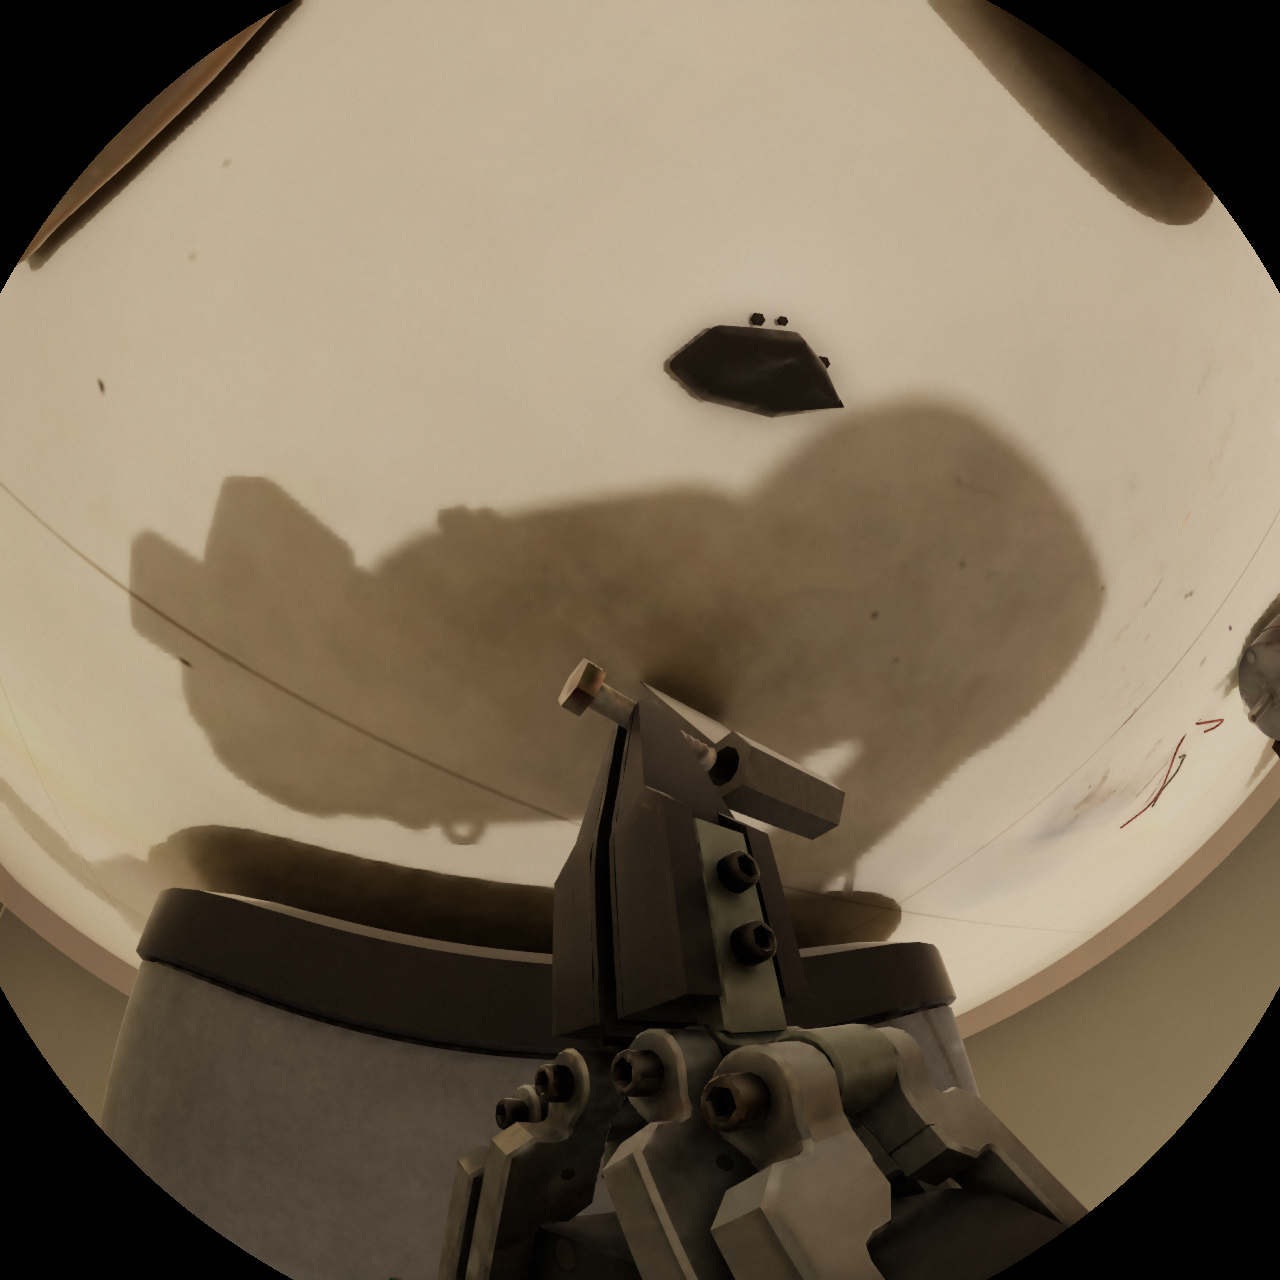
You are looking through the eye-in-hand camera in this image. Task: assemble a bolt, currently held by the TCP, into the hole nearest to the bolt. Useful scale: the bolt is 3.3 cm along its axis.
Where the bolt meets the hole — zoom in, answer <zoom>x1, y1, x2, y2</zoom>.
<zoom>590, 650, 790, 850</zoom>
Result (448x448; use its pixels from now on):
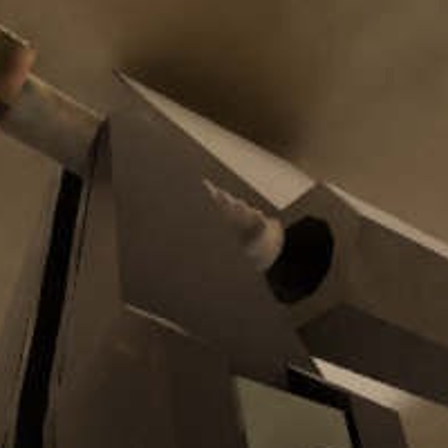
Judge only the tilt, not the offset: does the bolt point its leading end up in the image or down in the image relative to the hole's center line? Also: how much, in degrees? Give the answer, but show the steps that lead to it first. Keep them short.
Leading end at (267, 249)
20 mm back along its center line: (92, 148)
If it were straight, that would be at (94, 168)
The difference has a component of 16.9 px up in the image
At about 11.65 px/mm, that's 16.9 / 11.65 = 1.5 mm
Its back end leans asin(1.5 / 20) = 4° that way, so its leading end points down in the image
Final answer: Down, 4°
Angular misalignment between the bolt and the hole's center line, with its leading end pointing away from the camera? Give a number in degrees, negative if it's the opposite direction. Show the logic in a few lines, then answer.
If it were straight, the bolt would be seen about 54° from end-on
It's seen about 60° from end-on
Its back end leans 60 - 54 = 6° farther from the camera, so its leading end points closer to the camera
Final answer: -6
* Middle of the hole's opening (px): (299, 259)
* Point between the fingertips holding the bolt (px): (112, 127)
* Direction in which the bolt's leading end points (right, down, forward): [0.81, 0.52, 0.27]
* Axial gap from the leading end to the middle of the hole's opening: 4.0 mm
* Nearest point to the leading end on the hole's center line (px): (269, 246)
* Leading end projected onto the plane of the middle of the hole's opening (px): (297, 263)
